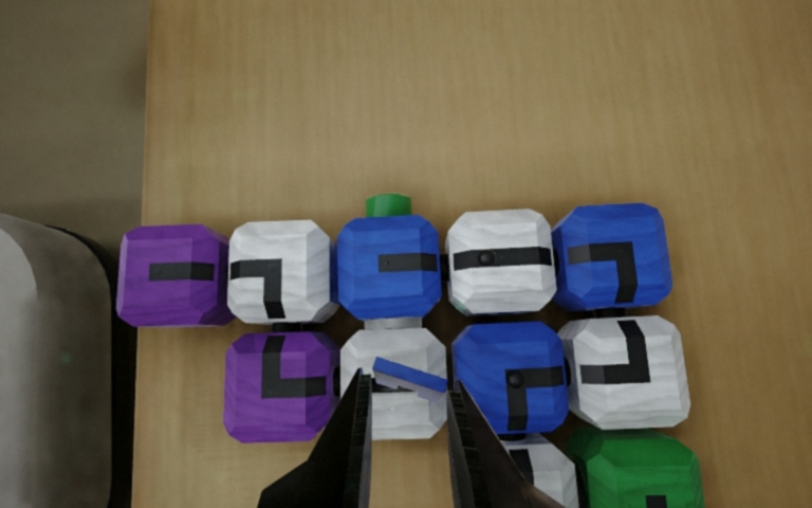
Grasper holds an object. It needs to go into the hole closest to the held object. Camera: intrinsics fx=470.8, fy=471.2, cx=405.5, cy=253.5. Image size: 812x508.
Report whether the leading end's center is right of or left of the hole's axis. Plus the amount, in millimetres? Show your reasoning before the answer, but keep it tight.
Leading end at (408, 388), hole at (392, 384)
Gap along the axis ≈ 3.7 mm
Pushed straight in, it lands at (408, 387)
Its miss has a component of 16.3 px right
Scale that way ≈ 3.83 px/mm
Offset = 16.3 / 3.83 = 4.3 mm
Answer: 4.3 mm right
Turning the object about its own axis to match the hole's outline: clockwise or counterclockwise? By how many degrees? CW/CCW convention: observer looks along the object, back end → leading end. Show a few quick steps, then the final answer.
Across its leading end, its midline runs from (379, 379) to (436, 398)
Matched to the hole, that would run from (378, 389) to (438, 387)
So it's rolled about 19° clockwise
Answer: 19 degrees counterclockwise
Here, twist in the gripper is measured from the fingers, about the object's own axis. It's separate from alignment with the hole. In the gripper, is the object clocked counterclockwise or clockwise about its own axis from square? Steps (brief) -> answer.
Across its leading end, its midline runs from (379, 379) to (436, 398)
Square in the fingers, that would run from (378, 388) to (438, 388)
So it's rolled about 18° clockwise
Answer: Clockwise
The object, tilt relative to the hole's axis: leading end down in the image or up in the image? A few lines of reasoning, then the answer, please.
Leading end at (408, 388)
20 mm back along its center line: (409, 376)
If it were straight, that would be at (405, 399)
The difference has a component of 22.6 px up in the image
At about 4.87 px/mm, that's 22.6 / 4.87 = 4.6 mm
Its back end leans asin(4.6 / 20) = 13° that way, so its leading end points down in the image
Answer: Down
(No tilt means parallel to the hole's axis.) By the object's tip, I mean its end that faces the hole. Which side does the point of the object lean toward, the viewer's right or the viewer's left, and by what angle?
The viewer's left, 2°
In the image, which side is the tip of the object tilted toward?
Left
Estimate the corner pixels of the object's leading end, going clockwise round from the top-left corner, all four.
(381, 375), (438, 394), (435, 402), (378, 383)
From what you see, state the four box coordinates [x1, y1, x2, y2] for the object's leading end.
[378, 375, 438, 402]
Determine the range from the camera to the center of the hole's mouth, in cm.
12.8 cm
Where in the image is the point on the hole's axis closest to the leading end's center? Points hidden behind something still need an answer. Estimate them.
(391, 386)
